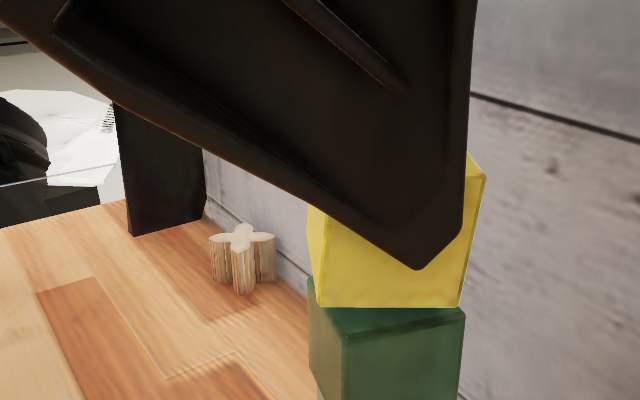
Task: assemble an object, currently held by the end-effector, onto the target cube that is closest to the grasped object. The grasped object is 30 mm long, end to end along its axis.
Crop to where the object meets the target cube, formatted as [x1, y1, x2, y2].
[230, 80, 550, 400]
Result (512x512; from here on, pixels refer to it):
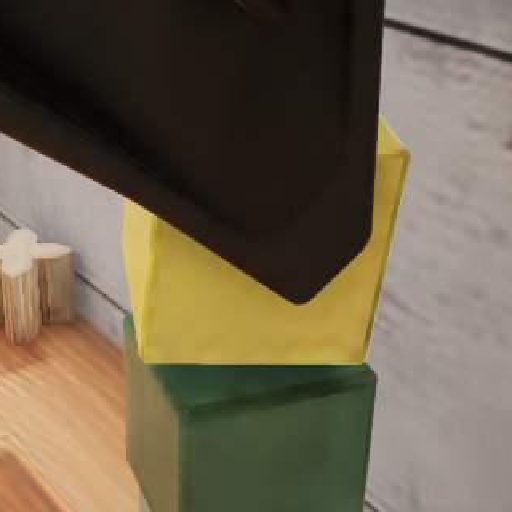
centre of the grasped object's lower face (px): [235, 302]
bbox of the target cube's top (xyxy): [120, 279, 383, 416]
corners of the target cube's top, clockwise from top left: [120, 310], [295, 279], [383, 374], [180, 416]
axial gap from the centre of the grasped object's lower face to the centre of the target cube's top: 10.5 mm
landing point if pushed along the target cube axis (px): [233, 367]
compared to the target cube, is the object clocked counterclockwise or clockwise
clockwise
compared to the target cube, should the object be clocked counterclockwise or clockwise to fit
counterclockwise
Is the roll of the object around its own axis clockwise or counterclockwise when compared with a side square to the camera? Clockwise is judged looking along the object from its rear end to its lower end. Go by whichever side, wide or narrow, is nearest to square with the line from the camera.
counterclockwise
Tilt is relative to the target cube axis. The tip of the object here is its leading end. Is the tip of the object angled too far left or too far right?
Too far left
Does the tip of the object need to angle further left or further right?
Further right
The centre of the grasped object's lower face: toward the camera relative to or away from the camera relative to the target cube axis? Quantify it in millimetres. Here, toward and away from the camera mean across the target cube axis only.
toward, 7.1 mm
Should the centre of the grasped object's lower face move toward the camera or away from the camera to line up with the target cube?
away
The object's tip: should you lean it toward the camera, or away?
toward
